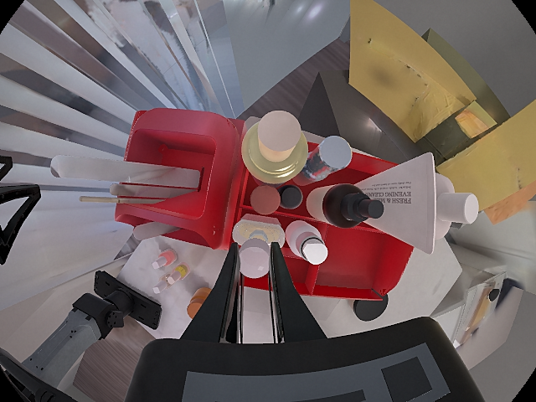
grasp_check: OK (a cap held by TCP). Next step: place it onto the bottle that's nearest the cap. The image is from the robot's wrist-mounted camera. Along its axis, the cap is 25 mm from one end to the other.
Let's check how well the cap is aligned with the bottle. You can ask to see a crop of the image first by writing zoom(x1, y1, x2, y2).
zoom(200, 200, 300, 300)
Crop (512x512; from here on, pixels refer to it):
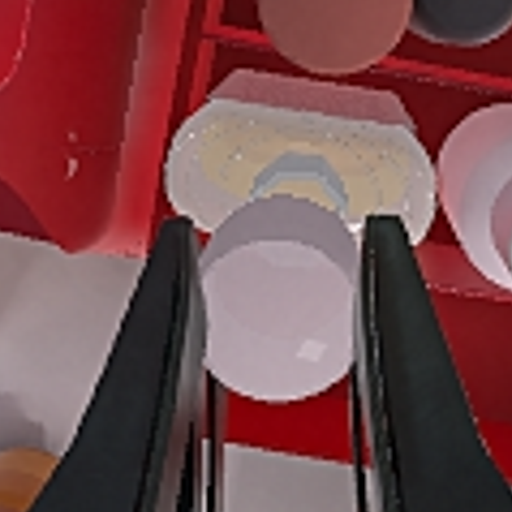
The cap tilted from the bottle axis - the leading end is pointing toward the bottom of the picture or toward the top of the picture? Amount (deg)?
Down, 1°
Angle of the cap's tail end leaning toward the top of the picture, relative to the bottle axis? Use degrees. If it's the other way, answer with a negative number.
1
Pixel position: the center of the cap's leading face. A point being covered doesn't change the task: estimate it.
(282, 273)
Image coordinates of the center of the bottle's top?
(296, 220)
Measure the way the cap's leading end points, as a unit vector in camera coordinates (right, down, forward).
[-0.02, 0.00, 1.00]
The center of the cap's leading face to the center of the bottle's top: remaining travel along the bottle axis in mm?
Hard to tell when looking along the axis: probably 23 to 42 mm. A side view would help.
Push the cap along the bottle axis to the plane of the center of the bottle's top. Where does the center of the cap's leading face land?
(290, 222)
